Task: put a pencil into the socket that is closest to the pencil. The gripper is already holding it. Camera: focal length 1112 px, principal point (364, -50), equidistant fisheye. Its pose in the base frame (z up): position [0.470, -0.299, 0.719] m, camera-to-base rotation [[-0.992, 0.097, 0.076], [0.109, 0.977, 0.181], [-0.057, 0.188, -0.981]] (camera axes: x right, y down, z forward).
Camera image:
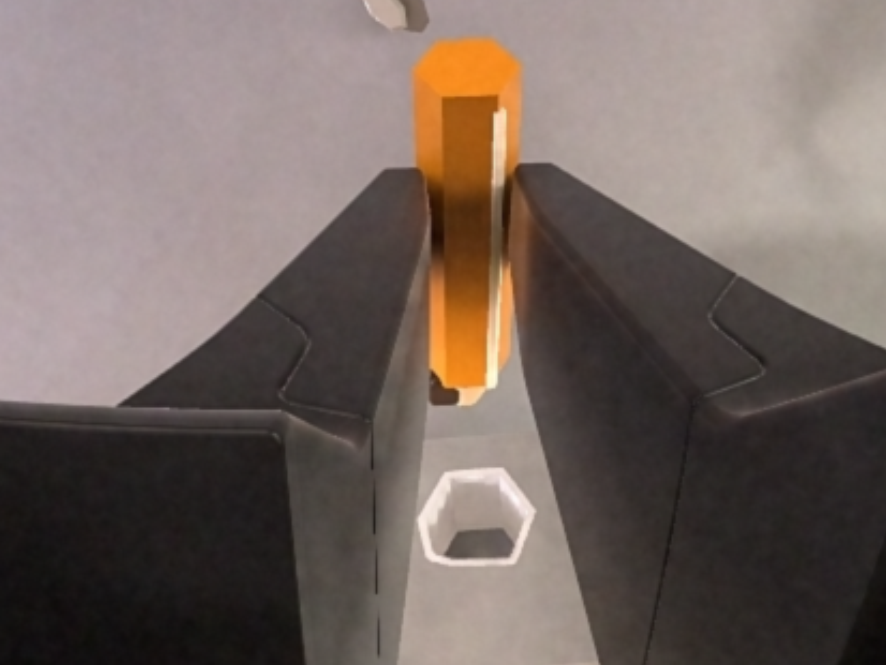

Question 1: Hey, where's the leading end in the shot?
(465, 407)
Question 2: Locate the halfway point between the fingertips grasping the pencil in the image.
(456, 215)
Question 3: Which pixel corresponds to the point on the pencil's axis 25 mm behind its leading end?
(466, 270)
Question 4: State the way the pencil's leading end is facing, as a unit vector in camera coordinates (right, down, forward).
[0.05, 0.86, 0.51]
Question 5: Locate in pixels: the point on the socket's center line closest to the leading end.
(470, 470)
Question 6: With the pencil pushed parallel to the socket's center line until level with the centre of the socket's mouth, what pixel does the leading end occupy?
(471, 460)
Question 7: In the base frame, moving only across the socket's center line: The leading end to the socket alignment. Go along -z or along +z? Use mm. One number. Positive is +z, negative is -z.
+7.7
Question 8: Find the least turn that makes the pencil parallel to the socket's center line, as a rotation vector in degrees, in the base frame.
[-8, 2, 3]
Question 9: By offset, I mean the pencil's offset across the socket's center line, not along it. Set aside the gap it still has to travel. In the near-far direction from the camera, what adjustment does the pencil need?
Move it nearer the camera.
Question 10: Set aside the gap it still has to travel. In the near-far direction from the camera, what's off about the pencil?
It's too far from the camera.
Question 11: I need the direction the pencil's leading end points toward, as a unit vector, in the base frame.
[0.07, 0.94, -0.34]
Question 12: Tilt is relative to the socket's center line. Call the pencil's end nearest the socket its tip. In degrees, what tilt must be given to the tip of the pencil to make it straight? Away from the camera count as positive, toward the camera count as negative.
+7.8°
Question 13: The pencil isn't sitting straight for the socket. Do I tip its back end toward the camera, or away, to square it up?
Toward
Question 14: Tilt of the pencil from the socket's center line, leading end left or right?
left
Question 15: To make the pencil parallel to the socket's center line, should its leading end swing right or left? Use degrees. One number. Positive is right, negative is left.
+4.2
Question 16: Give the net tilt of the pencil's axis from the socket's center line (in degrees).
8.9
